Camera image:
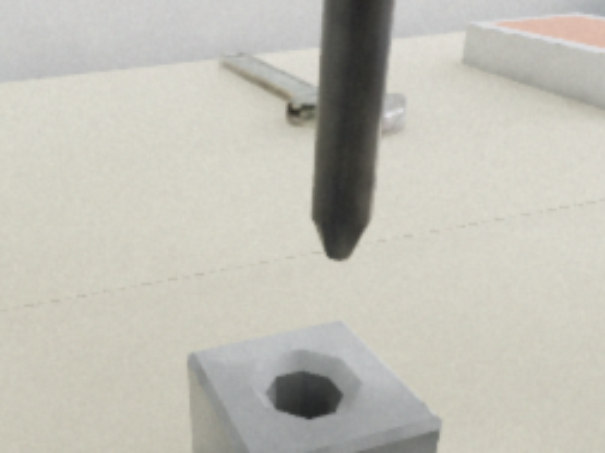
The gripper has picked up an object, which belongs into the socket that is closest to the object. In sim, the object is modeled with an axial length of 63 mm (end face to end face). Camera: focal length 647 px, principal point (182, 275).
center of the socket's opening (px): (304, 381)
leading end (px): (338, 257)
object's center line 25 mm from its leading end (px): (357, 17)
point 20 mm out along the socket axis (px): (311, 236)
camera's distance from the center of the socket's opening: 8.3 cm
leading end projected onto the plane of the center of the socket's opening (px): (329, 382)

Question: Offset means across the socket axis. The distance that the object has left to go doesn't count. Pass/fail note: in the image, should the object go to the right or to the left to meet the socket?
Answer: To the left

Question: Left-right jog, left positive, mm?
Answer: 3 mm

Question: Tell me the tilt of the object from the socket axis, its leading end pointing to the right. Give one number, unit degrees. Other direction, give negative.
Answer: -0.4

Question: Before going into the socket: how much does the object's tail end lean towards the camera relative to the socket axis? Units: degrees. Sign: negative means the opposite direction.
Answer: +0.6
